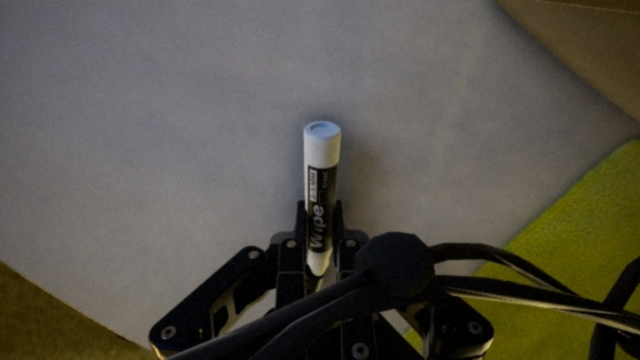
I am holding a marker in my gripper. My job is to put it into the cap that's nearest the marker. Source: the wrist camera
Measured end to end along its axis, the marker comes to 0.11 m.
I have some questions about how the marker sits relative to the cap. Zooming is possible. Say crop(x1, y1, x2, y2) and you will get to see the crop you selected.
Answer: crop(280, 210, 380, 310)
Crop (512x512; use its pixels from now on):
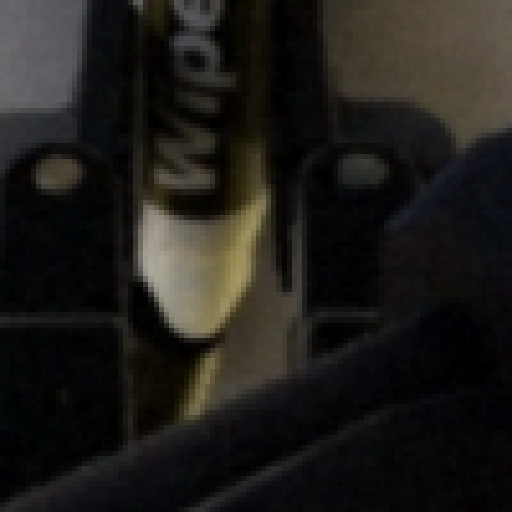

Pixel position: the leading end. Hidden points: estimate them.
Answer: (195, 313)

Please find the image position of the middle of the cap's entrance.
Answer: (175, 313)

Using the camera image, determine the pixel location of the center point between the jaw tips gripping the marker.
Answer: (202, 14)

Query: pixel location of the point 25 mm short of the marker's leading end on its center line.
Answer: (199, 186)

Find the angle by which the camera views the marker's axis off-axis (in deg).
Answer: 38

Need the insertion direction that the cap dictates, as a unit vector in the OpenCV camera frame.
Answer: [-0.29, 0.82, 0.49]

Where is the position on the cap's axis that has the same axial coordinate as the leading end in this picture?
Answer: (182, 298)

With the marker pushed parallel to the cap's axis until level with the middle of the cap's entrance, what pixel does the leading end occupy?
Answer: (189, 329)

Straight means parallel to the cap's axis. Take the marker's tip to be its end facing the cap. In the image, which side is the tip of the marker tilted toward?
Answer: Right

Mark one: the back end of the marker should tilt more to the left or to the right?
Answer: right

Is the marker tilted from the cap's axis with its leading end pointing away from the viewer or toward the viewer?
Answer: Away

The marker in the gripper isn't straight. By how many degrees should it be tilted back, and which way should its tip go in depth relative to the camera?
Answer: 10°, tip toward the camera

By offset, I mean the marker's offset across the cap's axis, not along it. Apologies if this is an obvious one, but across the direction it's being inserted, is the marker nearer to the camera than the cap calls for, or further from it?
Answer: nearer

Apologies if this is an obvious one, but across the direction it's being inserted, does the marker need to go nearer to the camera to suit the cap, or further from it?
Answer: further

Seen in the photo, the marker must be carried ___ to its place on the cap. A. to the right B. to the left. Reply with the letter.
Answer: B

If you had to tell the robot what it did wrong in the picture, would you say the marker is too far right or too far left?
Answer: I'd say it's too far right.
